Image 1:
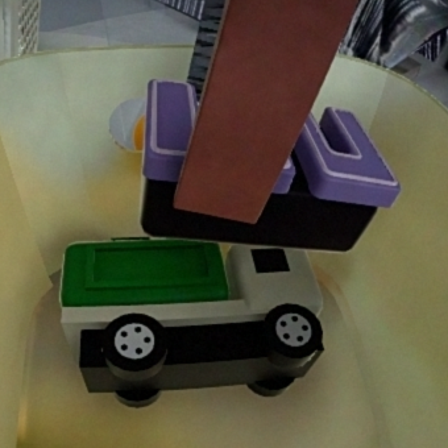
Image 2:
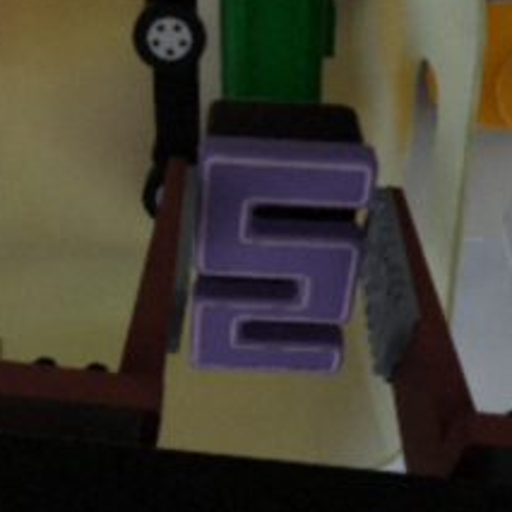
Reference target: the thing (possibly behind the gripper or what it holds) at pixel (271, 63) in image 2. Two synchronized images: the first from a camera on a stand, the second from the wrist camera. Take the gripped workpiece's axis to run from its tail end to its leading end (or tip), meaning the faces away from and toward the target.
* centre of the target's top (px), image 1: (150, 262)
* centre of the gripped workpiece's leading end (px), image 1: (244, 205)
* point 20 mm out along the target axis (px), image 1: (150, 222)
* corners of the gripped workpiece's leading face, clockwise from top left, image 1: (144, 159), (319, 180), (349, 257), (140, 239)
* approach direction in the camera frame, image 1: [0.01, 0.69, 0.73]
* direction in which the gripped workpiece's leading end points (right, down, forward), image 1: [-0.10, 0.70, 0.71]
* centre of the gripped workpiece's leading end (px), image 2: (272, 200)
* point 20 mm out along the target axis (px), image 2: (273, 90)
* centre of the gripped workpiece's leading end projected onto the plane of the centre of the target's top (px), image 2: (270, 155)
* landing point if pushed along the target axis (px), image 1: (232, 258)
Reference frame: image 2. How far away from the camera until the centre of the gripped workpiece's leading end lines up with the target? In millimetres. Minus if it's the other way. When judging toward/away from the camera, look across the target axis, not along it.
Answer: -29.1
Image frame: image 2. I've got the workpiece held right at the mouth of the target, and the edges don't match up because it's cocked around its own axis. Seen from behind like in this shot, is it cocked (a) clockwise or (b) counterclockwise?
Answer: a
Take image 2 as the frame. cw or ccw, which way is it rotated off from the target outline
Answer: cw
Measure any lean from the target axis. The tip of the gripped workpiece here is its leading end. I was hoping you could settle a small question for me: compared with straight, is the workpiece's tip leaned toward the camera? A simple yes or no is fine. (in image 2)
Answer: Yes
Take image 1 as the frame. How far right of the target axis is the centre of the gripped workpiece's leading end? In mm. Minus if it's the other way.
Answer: 28.5
